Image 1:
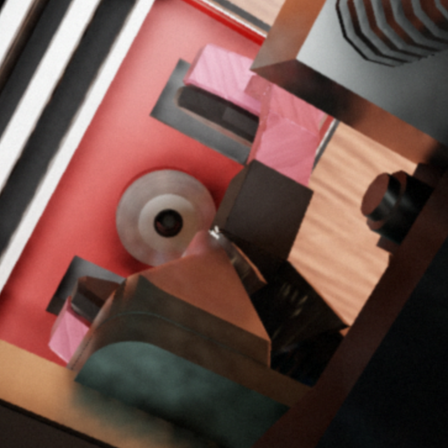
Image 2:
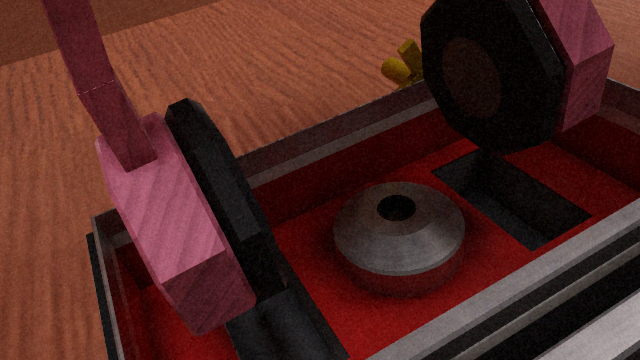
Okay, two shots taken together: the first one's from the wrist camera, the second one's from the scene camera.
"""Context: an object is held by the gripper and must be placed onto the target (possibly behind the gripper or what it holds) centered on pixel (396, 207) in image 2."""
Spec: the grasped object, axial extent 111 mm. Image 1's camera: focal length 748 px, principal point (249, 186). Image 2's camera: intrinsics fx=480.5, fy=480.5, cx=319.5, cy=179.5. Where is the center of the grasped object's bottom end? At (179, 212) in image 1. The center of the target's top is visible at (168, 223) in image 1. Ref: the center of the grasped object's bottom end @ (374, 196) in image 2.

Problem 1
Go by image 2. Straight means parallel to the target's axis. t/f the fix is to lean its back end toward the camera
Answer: false
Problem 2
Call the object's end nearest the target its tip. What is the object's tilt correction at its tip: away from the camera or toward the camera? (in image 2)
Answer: The tip needs 4° toward the camera.
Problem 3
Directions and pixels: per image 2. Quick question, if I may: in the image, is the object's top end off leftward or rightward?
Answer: It is off 2° leftward.
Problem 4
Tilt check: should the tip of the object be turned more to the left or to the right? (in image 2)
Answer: left
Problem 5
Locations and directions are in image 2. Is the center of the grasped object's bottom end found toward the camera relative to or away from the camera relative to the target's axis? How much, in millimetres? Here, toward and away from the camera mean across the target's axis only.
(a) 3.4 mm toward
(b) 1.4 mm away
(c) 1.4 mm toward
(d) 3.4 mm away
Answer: a
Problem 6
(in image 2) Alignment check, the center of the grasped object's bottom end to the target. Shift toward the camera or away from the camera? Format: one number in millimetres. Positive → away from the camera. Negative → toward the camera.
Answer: 3.4
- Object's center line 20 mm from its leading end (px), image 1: (185, 220)
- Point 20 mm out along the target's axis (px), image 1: (173, 236)
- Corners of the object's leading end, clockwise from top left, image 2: (177, 267), (501, 98), (556, 129), (201, 329)
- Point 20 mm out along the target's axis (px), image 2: (392, 151)
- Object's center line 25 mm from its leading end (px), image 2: (362, 122)
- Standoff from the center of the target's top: 8.1 mm
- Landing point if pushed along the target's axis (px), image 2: (376, 217)
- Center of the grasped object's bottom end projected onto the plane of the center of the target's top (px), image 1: (177, 207)
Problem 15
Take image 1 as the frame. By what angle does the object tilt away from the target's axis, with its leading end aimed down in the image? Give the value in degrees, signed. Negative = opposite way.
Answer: 4
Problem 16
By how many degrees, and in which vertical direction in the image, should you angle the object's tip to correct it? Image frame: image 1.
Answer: 4° up
